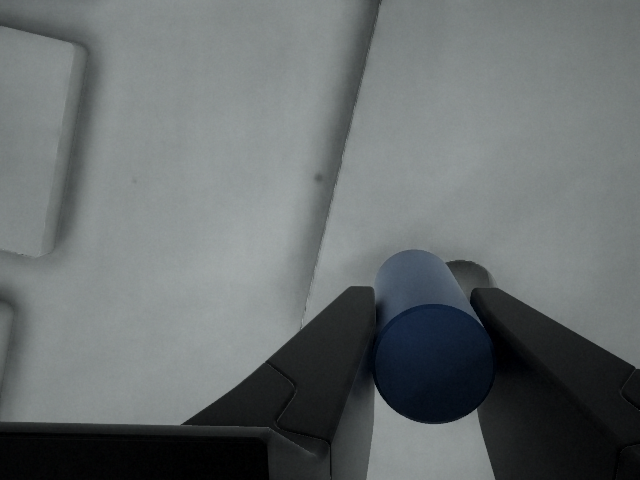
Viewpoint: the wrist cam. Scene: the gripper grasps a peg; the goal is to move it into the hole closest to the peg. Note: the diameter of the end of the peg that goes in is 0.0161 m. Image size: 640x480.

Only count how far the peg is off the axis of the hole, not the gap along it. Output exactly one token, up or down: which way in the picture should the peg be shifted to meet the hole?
down
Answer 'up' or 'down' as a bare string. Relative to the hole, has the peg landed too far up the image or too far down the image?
up
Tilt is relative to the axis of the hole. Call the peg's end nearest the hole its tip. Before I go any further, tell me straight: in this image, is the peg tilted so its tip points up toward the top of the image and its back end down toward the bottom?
No
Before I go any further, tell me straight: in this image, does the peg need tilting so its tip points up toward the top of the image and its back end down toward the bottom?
Yes
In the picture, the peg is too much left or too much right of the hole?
Too much left
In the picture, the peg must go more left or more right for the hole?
More right
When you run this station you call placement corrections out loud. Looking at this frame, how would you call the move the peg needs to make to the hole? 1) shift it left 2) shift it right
2
